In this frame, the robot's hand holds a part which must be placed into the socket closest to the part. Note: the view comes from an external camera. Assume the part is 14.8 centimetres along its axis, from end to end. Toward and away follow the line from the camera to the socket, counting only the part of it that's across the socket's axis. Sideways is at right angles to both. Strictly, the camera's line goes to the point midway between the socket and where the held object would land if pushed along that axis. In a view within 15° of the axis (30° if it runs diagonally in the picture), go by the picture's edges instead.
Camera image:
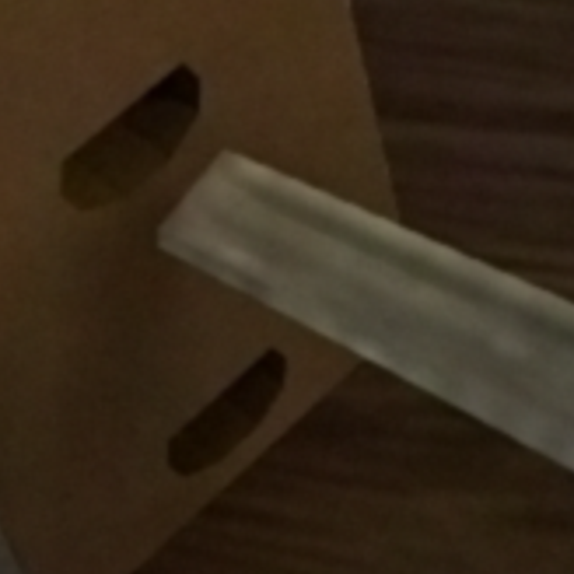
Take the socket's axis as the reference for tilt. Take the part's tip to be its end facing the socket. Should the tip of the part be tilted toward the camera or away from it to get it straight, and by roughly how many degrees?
Away from the camera, 5°

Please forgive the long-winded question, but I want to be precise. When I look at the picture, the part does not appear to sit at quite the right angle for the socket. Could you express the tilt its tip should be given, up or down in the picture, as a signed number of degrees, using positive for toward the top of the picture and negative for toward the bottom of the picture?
+10°
